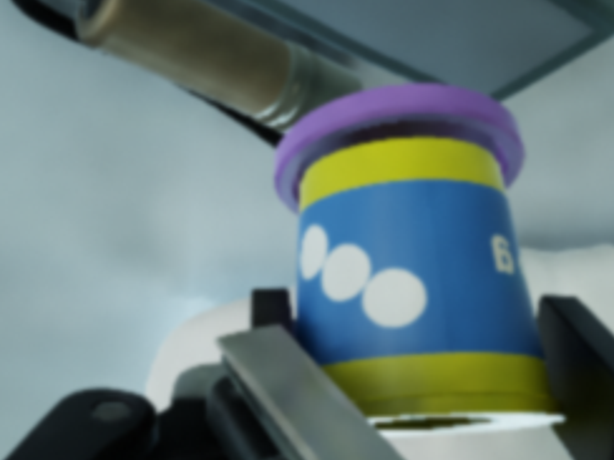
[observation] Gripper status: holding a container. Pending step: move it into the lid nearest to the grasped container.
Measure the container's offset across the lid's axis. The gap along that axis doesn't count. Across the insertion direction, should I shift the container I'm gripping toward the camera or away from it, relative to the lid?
I should shift it away from the camera.
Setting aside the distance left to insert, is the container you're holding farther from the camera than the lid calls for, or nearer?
Nearer
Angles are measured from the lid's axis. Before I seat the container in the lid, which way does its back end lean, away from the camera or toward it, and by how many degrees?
Away from the camera, by 10 degrees.
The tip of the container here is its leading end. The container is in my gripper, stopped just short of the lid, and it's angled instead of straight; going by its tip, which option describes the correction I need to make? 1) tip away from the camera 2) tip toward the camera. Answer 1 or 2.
1
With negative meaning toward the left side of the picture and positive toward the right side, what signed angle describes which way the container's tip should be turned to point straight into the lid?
-2°
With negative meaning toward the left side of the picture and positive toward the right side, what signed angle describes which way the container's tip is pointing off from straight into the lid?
+2°
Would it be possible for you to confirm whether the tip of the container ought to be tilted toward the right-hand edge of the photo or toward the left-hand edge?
It ought to be tilted toward the left-hand edge.
